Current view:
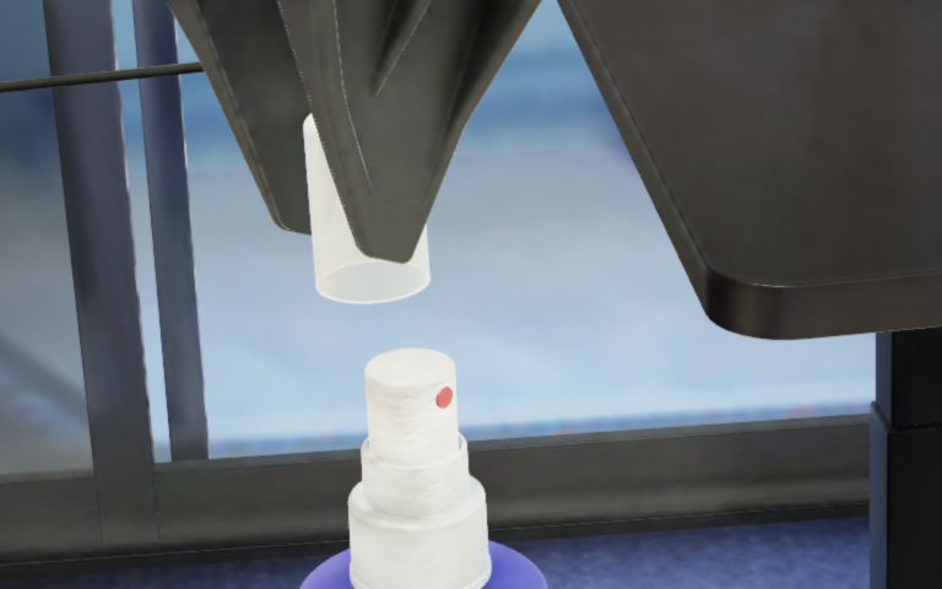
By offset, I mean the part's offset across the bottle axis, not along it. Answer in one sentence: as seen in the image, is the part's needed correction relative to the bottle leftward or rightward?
Its needed correction is rightward.
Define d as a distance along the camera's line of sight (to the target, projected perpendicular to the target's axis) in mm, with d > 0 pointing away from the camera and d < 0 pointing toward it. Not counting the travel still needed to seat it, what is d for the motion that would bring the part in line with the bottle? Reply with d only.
-10
